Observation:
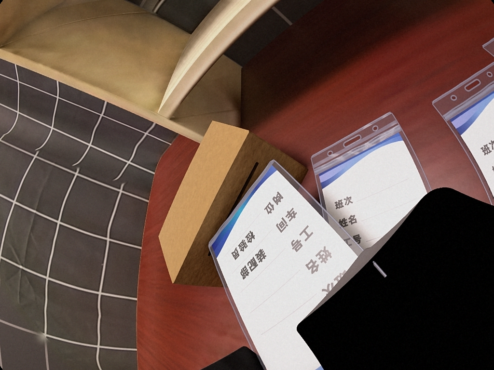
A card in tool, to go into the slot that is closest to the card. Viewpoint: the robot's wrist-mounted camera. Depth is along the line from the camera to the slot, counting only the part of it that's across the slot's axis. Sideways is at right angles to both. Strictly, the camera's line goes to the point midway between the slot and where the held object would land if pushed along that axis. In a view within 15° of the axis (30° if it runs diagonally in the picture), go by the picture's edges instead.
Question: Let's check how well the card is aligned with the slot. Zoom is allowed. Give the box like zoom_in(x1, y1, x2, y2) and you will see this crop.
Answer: zoom_in(170, 80, 430, 340)
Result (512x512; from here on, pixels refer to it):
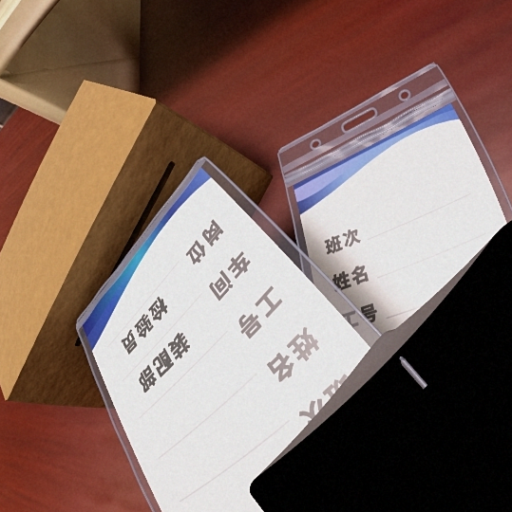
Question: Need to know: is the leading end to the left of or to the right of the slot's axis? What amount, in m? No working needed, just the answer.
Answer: Right, 0.0054 m
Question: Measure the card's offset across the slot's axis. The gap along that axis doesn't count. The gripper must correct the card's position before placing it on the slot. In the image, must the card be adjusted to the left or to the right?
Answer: To the left
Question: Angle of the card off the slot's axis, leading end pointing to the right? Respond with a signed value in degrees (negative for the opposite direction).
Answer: 11
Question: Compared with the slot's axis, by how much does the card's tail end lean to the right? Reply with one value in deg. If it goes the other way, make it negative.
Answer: -11
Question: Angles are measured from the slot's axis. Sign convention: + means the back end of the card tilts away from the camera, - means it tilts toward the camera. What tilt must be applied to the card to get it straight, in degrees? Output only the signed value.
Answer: -6
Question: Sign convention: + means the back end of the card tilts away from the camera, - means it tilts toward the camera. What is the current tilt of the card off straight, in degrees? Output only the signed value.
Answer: +6
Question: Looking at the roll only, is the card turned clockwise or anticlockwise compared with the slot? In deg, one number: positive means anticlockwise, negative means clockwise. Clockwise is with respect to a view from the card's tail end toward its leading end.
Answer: -1
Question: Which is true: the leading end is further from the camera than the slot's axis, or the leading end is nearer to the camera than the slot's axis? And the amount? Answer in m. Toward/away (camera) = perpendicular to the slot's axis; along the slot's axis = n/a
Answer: Nearer, 0.0066 m
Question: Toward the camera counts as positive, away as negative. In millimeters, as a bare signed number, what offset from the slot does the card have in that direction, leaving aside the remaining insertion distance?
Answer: 6.6
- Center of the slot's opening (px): (121, 259)
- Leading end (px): (132, 247)
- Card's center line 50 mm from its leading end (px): (210, 380)
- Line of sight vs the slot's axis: 39°
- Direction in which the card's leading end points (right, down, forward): [-0.39, -0.54, 0.74]
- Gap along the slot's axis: 0.0075 m
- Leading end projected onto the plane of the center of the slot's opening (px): (122, 236)
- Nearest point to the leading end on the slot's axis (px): (131, 270)
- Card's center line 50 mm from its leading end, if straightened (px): (236, 345)
